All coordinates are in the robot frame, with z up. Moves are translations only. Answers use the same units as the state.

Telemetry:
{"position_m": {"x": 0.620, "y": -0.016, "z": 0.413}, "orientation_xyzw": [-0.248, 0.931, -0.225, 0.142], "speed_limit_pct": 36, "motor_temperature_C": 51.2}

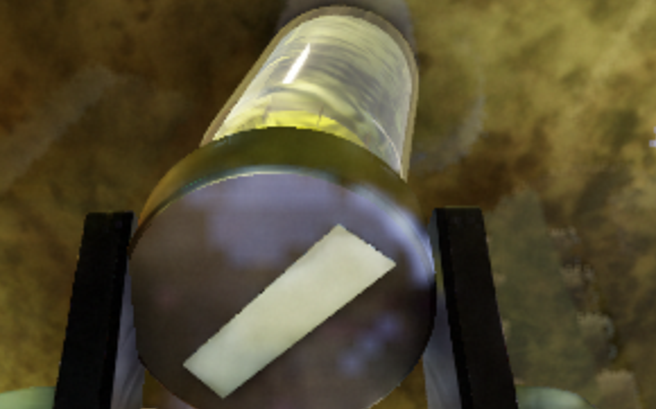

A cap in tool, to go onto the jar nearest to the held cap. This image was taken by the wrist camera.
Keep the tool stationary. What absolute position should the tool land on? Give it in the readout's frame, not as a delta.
{"x": 0.620, "y": -0.016, "z": 0.413}
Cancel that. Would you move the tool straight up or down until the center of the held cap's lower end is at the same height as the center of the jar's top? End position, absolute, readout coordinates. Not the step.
{"x": 0.620, "y": -0.016, "z": 0.385}
